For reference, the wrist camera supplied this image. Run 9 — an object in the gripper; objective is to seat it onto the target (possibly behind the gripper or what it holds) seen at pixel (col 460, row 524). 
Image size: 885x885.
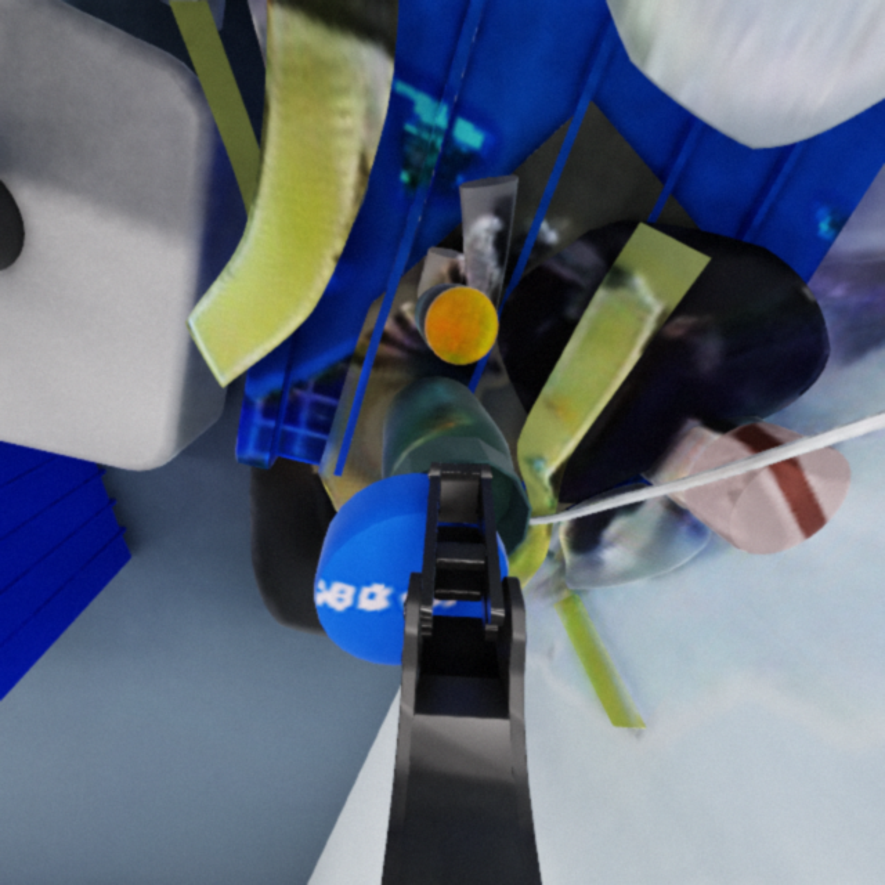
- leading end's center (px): [411, 549]
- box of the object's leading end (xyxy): [324, 473, 492, 614]
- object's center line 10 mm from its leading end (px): [414, 564]
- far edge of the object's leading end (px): [425, 610]
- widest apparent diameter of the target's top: 144 px
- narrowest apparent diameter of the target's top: 118 px
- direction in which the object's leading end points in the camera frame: [-0.18, -0.37, 0.91]
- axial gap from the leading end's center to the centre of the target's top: 8.7 mm
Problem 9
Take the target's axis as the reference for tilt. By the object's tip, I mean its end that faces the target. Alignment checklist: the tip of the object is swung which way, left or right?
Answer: left
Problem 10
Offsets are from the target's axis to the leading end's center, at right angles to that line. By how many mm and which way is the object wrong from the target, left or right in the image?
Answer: 23.7 mm left
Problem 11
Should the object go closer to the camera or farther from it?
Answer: Closer
